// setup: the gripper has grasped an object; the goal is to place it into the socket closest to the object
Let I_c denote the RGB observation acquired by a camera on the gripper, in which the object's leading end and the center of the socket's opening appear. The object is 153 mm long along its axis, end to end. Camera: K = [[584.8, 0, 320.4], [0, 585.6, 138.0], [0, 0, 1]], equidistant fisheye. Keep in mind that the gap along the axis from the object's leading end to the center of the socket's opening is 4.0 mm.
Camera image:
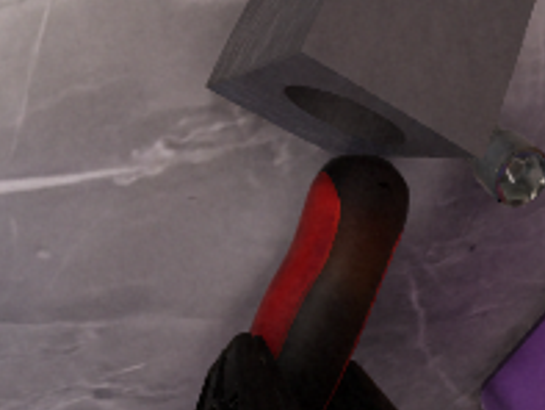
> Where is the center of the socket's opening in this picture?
(344, 116)

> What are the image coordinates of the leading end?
(375, 160)

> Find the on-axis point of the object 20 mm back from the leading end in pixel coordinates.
(337, 254)

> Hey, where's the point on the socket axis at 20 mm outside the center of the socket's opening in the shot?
(302, 215)

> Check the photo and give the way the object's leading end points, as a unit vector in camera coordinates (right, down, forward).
[0.38, -0.89, 0.25]

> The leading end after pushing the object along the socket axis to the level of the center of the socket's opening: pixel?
(383, 142)

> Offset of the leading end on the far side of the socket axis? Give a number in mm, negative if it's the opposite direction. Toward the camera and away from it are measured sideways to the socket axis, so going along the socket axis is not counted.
+7

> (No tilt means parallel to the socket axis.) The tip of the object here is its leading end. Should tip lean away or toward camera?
toward

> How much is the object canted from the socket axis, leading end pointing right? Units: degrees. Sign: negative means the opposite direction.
0

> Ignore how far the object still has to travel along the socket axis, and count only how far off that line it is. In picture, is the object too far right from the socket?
Yes
